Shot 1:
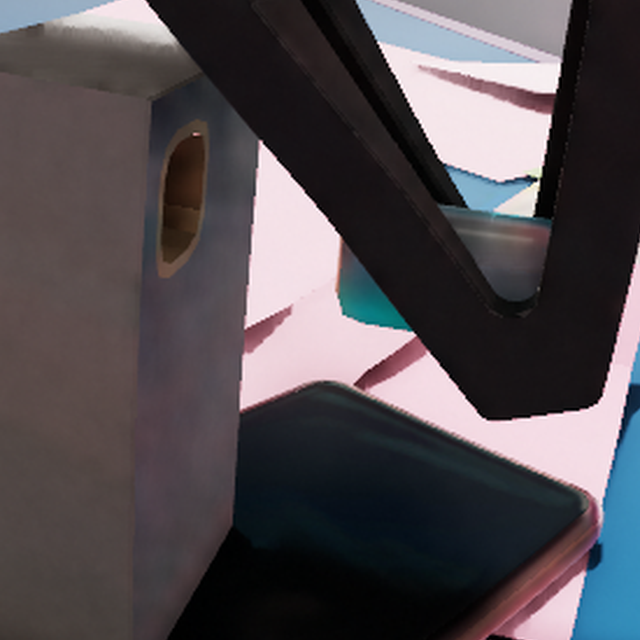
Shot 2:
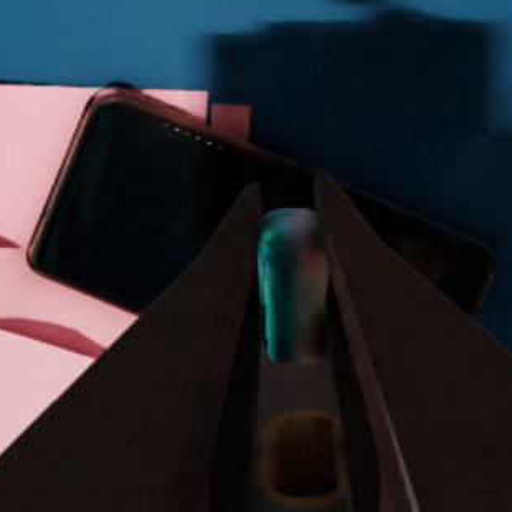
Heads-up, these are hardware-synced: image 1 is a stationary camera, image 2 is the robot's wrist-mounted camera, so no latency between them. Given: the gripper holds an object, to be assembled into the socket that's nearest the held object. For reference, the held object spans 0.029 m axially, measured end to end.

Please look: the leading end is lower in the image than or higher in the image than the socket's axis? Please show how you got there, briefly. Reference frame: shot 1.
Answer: Leading end at [343, 254], socket at [183, 197]
Gap along the axis ≈ 21.7 mm
Pushed straight in, it lands at [181, 225]
Its miss has a component of 27.6 px toward the bottom of the picture
Scale that way ≈ 7.66 px/mm
Offset = 27.6 / 7.66 = 3.6 mm
Answer: Lower
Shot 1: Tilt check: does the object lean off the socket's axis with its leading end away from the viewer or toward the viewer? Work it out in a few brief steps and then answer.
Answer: If it were straight, the object would be seen about 81° from end-on
It's seen about 78° from end-on
Its back end leans 81 - 78 = 3° toward the viewer, so its leading end points away from the viewer
Answer: Away
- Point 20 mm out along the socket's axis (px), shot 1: [334, 224]
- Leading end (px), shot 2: [296, 344]
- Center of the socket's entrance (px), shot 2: [304, 453]
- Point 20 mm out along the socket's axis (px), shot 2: [296, 365]
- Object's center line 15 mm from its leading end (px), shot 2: [294, 279]
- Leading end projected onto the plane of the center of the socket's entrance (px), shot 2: [305, 436]
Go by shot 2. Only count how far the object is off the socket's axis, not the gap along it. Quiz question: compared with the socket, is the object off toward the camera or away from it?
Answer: Away from it
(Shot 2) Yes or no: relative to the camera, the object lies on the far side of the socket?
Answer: Yes
